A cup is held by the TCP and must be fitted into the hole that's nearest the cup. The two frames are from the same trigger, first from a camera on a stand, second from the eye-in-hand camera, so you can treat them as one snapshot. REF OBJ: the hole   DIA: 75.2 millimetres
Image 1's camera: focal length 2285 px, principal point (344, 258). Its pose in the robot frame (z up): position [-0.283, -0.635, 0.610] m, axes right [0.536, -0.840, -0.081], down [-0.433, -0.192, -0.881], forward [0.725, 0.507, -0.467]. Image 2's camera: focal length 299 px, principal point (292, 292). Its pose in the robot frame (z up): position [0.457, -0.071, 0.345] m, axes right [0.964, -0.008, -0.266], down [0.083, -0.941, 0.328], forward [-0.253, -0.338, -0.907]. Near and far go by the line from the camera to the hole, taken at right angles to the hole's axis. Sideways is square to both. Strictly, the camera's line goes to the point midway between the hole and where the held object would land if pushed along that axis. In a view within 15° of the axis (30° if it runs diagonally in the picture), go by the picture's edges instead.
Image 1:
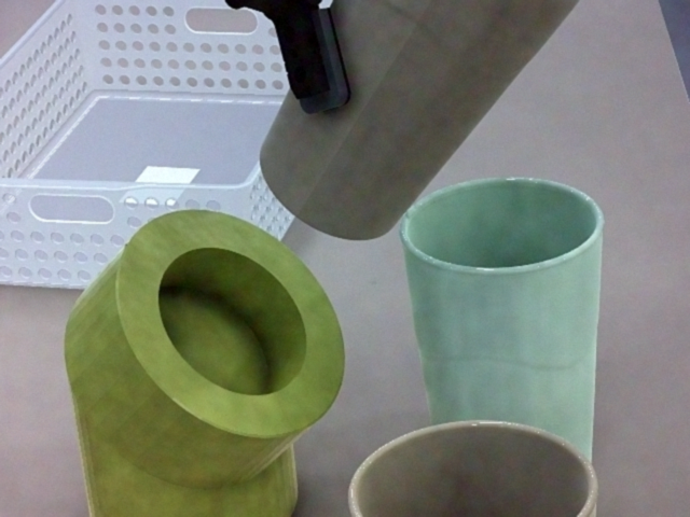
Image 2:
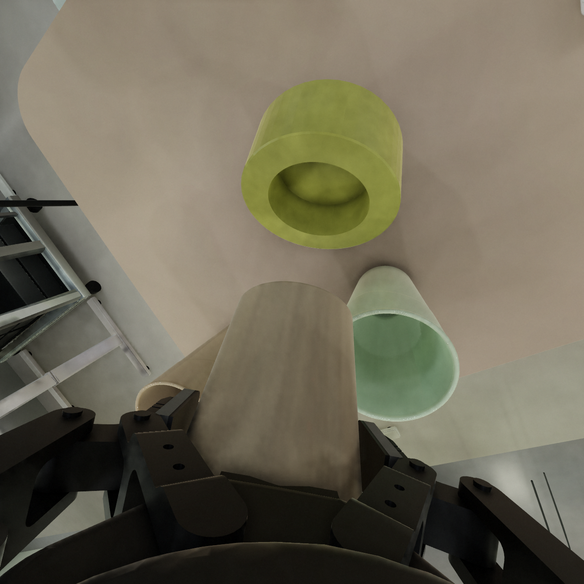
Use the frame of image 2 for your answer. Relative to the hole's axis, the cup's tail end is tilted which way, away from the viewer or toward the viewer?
toward
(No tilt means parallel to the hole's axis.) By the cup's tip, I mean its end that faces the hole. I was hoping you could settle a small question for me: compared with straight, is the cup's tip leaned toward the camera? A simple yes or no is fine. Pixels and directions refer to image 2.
No
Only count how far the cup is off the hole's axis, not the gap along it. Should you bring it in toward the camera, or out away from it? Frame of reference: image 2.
Out away from it
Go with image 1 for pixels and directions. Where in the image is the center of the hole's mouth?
(233, 320)
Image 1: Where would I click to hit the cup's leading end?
(328, 184)
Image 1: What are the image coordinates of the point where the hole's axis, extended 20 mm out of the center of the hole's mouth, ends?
(256, 298)
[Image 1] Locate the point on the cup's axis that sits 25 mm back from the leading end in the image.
(355, 143)
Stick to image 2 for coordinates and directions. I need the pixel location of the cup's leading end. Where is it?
(294, 315)
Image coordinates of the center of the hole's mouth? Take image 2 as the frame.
(317, 204)
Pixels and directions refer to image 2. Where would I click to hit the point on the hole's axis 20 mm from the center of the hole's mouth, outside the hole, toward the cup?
(313, 225)
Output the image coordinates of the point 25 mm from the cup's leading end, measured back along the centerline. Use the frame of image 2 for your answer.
(288, 355)
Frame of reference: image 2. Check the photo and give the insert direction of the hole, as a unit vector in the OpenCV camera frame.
[0.19, -0.89, 0.43]
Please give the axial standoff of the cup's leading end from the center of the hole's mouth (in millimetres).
94.7
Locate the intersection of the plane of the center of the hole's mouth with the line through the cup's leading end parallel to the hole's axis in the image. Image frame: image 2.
(319, 191)
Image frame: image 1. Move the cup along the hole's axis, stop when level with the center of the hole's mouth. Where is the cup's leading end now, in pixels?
(218, 297)
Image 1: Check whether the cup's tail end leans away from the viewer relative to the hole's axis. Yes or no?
yes
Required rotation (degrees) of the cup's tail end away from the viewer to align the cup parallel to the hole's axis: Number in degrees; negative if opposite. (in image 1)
-5
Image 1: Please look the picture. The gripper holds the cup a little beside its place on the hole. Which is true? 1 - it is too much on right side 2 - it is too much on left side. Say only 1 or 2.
2
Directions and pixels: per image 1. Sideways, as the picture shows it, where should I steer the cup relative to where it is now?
Further right
